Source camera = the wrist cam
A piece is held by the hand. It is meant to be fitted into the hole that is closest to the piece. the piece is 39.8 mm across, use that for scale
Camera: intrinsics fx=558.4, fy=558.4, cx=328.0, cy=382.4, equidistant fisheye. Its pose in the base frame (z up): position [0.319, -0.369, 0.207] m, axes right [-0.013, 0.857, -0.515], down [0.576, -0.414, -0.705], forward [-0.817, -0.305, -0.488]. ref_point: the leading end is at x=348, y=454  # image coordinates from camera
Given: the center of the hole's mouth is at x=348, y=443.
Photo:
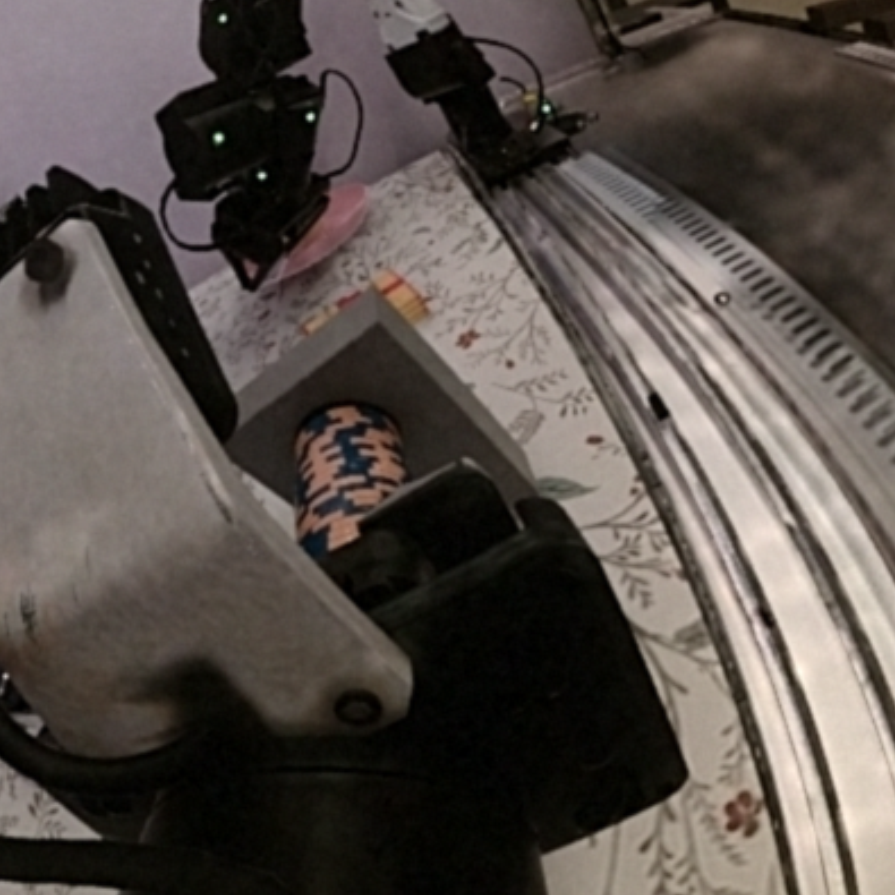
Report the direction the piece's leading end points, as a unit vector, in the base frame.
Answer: [-0.98, -0.14, -0.10]
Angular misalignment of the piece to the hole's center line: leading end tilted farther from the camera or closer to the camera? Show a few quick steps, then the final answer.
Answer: Leading end at x=348, y=454
30 mm back along its center line: x=356, y=504
If it were straight, that would be at x=349, y=515
The difference has a component of 9.6 px closer to the camera
At about 2.04 px/mm, that's 9.6 / 2.04 = 4.7 mm
Its rear end leans asin(4.7 / 30) = 9° that way, so its leading end points farther from the camera
=> Farther
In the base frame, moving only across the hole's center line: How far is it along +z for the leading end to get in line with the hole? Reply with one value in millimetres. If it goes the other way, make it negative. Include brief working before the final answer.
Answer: Move right ≈ 0.1 mm, along [0.00, 0.88, -0.48]
Move farther from the camera ≈ 0.2 mm, along [0.00, -0.48, -0.88]
z: 0.1 × -0.48 + 0.2 × -0.88 = -0.2 mm
=> -0.2
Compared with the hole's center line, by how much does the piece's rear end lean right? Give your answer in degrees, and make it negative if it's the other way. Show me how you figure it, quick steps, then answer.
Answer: Leading end at x=348, y=454
30 mm back along its center line: x=356, y=504
If it were straight, that would be at x=349, y=515
The difference has a component of 6.9 px right
At about 3.09 px/mm, that's 6.9 / 3.09 = 2.2 mm
Its rear end leans asin(2.2 / 30) = 4° that way, so its leading end points left
=> 4
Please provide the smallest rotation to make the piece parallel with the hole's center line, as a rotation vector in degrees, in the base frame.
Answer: [0, 6, -8]
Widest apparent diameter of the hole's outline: 109 px
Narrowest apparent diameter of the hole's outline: 82 px
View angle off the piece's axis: 34 degrees
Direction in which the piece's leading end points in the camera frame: [-0.06, -0.44, 0.90]
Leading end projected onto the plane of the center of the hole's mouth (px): x=348, y=443
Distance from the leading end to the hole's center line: 0.2 mm
